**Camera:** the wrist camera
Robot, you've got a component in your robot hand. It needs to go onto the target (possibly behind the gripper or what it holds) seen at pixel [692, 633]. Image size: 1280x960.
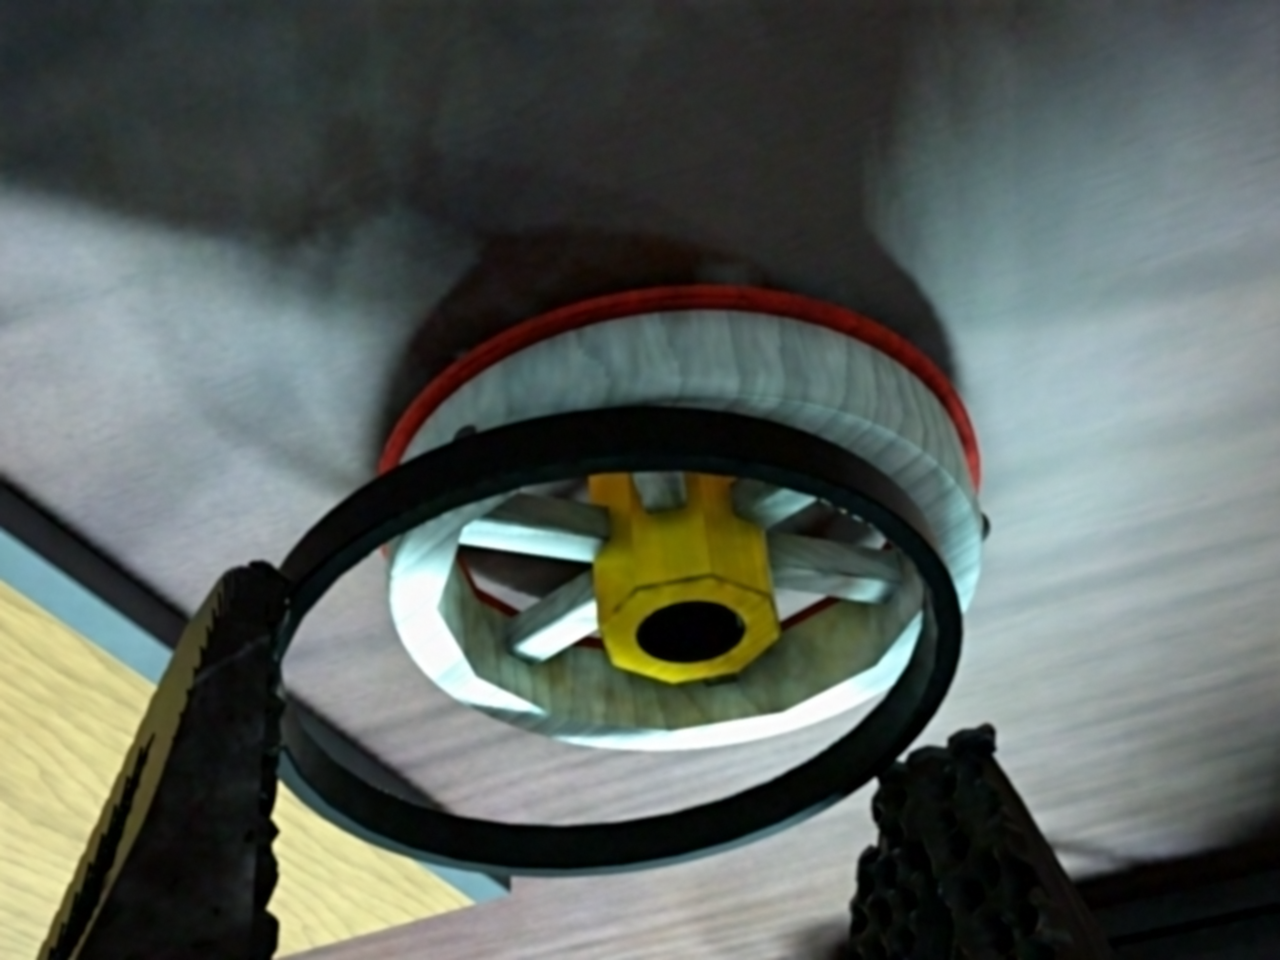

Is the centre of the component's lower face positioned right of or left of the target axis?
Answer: left
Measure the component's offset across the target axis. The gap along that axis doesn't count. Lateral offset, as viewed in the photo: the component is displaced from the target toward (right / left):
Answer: Left
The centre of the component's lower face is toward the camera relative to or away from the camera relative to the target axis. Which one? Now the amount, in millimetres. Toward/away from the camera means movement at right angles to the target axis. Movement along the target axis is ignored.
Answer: 2.6 mm toward
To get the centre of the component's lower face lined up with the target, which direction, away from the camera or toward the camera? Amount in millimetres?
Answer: 2.6 mm away
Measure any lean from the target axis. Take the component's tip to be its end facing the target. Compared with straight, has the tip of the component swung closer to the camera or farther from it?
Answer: farther
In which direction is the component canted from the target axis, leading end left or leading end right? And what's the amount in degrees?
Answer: 4° left
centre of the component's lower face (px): [608, 657]
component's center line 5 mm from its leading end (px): [613, 696]
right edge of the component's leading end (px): [945, 612]
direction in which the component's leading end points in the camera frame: [-0.12, -0.71, 0.69]
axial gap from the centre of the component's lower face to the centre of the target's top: 3.9 mm
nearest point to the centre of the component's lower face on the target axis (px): [695, 664]
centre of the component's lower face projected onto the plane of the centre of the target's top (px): [607, 626]
